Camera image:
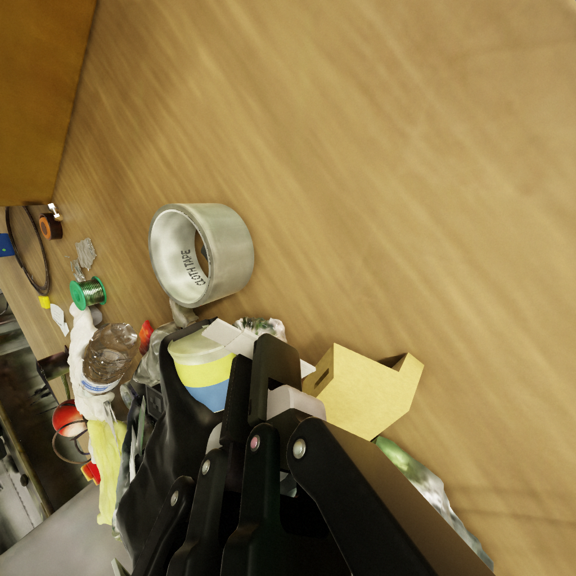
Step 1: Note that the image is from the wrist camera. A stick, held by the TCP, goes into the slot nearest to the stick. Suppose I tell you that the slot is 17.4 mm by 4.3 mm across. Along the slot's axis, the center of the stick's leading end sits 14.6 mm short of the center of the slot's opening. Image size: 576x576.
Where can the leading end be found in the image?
[305, 375]

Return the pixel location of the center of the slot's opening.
[321, 378]

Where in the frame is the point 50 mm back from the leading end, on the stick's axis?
[221, 332]

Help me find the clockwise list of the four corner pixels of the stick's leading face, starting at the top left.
[294, 379], [315, 366], [316, 370], [294, 383]

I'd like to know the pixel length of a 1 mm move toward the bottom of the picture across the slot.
1.8

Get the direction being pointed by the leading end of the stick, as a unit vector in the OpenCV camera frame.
[0.73, 0.51, 0.46]

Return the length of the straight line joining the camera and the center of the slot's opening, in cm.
16.4 cm

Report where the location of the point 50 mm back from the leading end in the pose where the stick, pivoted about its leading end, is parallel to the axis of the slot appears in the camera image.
[212, 335]

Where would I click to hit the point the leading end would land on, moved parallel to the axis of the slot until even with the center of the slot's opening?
[330, 386]

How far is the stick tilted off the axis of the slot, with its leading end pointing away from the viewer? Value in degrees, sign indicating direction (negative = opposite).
23

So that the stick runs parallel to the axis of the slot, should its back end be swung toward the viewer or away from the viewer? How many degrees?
Away, 23°

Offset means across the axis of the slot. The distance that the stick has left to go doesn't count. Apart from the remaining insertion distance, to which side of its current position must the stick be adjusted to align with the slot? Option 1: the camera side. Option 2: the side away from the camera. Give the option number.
2

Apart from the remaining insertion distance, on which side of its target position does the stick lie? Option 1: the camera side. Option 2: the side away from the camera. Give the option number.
1

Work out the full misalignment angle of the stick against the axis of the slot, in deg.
23°
